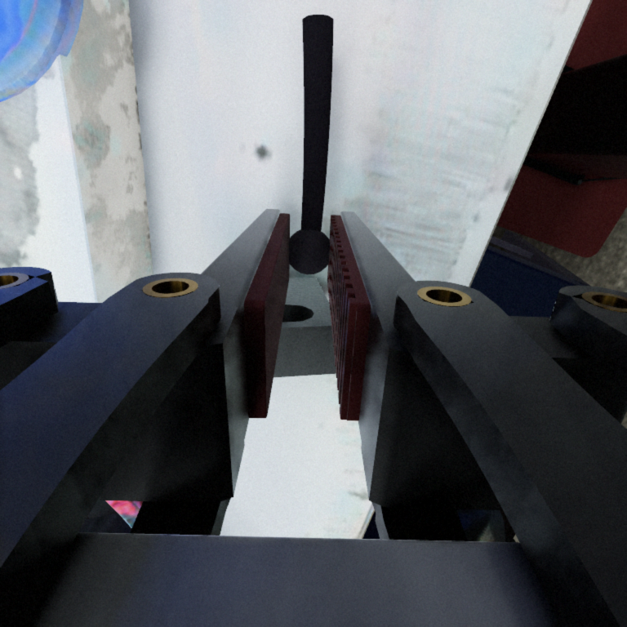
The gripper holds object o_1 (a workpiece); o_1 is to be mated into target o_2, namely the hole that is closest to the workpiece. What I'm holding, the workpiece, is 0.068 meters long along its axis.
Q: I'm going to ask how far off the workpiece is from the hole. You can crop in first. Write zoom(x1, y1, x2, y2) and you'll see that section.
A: zoom(150, 80, 440, 370)
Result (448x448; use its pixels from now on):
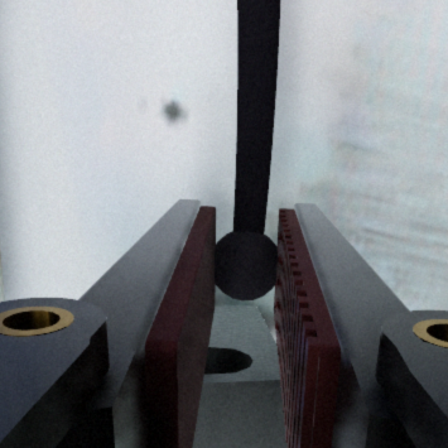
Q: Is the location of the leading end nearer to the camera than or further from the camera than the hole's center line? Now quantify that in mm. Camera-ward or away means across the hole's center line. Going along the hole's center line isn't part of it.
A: 2.0 mm nearer
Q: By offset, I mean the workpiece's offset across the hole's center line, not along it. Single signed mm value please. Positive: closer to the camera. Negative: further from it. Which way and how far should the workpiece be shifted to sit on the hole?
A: -2.0
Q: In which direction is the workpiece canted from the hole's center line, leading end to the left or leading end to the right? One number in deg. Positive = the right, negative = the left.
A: 0
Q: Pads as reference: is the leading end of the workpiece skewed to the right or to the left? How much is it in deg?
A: 0 deg
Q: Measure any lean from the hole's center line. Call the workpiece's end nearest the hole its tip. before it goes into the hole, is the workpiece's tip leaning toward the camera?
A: yes
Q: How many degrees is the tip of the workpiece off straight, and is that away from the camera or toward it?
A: 2°, toward the camera
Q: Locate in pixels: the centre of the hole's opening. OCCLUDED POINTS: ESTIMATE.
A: (208, 359)
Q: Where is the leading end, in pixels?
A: (244, 300)
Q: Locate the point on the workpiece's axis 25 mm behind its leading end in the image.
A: (248, 173)
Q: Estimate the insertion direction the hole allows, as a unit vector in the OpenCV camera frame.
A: [-0.03, 0.92, 0.39]
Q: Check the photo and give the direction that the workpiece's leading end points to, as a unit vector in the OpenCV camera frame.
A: [-0.03, 0.93, 0.35]
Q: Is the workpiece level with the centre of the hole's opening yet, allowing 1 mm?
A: no
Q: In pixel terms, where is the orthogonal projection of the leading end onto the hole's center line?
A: (208, 297)
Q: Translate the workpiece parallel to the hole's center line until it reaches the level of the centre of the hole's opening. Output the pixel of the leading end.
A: (243, 363)
